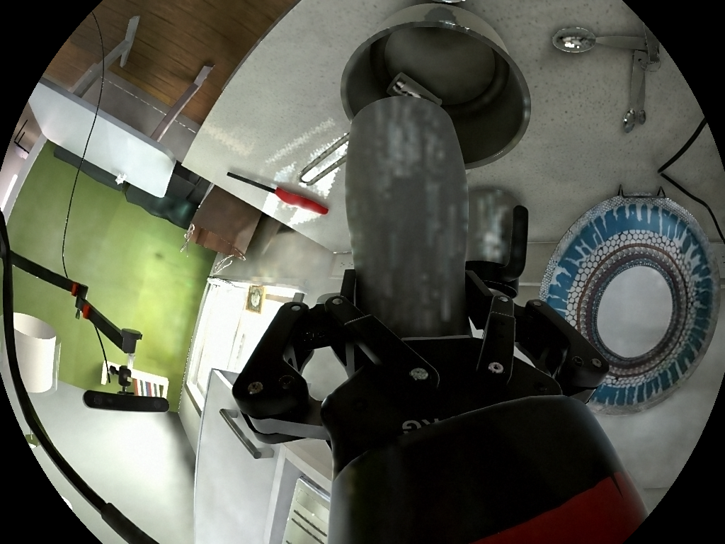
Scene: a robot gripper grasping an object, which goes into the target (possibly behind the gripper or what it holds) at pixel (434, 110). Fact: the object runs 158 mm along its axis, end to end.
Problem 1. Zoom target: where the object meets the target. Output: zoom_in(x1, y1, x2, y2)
zoom_in(160, 0, 610, 450)
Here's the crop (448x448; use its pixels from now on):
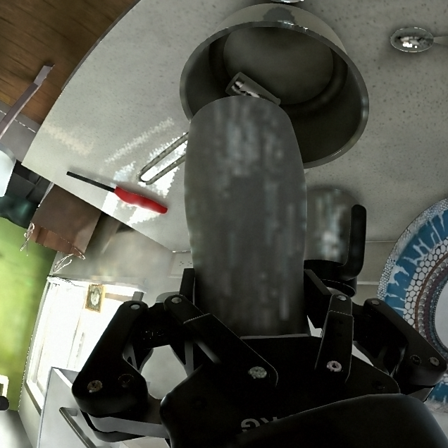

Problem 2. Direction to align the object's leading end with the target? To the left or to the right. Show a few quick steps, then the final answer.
Leading end at (240, 129), target at (272, 109)
Gap along the axis ≈ 40.3 mm
Pushed straight in, it lands at (247, 101)
Its miss has a component of 26.8 px to the left
Scale that way ≈ 1.14 px/mm
Offset = 26.8 / 1.14 = 23.5 mm
Answer: Right

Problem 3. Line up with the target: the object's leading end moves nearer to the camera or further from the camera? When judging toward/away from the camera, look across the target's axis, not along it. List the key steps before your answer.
Leading end at (240, 129), target at (272, 109)
Gap along the axis ≈ 40.3 mm
Pushed straight in, it lands at (247, 101)
Its miss has a component of 3.3 px nearer to the camera
Scale that way ≈ 0.85 px/mm
Offset = 3.3 / 0.85 = 3.9 mm
Answer: Further

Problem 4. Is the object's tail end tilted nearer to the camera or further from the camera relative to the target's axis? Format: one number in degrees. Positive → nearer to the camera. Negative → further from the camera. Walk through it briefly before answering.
If it were straight, the object would be seen about 42° from end-on
It's seen about 50° from end-on
Its tail end leans 50 - 42 = 8° further from the camera, so its leading end points nearer to the camera
Answer: -8

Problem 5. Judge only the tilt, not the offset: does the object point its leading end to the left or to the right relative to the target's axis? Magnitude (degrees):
13° left
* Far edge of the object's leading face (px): (236, 155)
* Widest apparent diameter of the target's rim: 182 px
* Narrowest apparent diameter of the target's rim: 139 px
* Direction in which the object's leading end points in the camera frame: [0.00, -0.99, 0.15]
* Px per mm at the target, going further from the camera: 0.8
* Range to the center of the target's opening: 24.6 cm
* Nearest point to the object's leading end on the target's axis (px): (269, 138)
